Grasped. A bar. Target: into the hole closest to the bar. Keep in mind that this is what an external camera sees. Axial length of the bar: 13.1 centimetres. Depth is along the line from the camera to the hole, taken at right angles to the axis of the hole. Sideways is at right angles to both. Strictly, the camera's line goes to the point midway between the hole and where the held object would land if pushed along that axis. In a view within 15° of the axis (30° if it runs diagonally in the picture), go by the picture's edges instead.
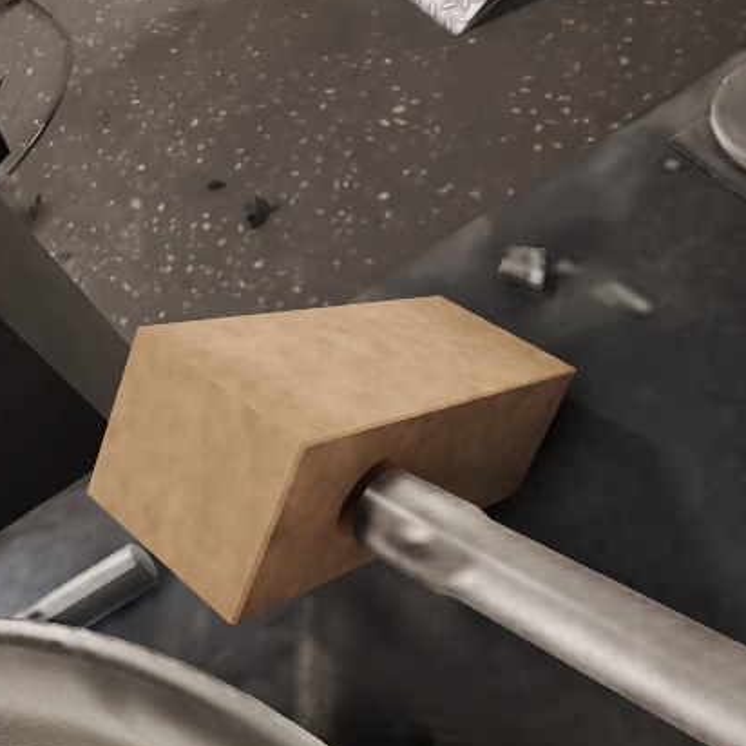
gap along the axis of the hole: 3.0 mm
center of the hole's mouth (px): [369, 501]
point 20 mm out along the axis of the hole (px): [481, 582]
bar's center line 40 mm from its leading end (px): [645, 653]
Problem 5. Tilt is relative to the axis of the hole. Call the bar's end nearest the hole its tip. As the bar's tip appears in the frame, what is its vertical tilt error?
Tip tilted down
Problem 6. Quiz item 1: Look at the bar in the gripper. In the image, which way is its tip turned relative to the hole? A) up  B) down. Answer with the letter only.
B
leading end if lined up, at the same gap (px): [385, 512]
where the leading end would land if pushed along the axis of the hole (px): [368, 499]
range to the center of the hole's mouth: 15.0 cm
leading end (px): [384, 511]
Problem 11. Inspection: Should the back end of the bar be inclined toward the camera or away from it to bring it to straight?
The back end should be inclined 11.5° away from the camera.
